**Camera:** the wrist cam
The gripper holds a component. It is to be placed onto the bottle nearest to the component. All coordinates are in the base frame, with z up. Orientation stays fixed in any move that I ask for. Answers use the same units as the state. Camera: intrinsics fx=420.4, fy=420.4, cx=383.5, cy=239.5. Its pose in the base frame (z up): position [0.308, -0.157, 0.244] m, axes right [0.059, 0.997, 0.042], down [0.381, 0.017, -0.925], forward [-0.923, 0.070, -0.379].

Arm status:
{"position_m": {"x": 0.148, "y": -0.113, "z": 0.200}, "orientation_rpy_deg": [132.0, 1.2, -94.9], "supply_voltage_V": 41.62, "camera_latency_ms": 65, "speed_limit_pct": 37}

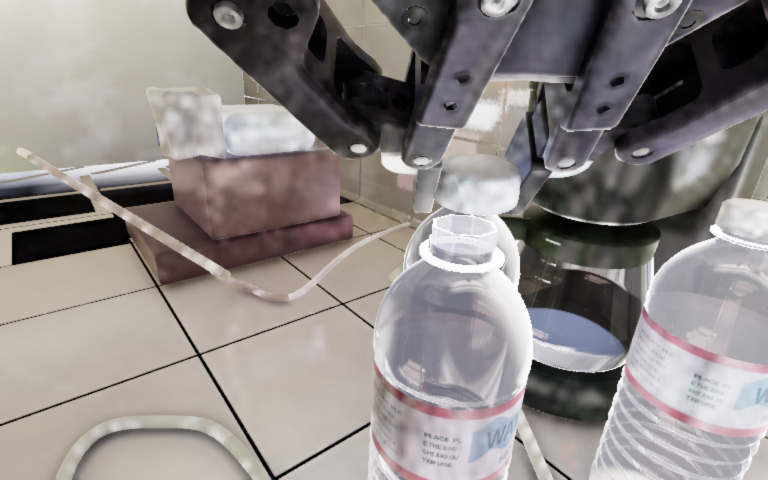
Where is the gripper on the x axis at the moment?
0.148 m
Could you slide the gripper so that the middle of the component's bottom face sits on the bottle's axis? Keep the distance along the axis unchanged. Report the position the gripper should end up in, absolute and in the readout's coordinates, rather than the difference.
{"x": 0.148, "y": -0.115, "z": 0.200}
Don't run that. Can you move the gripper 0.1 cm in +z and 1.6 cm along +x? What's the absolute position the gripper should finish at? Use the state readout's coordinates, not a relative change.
{"x": 0.164, "y": -0.113, "z": 0.201}
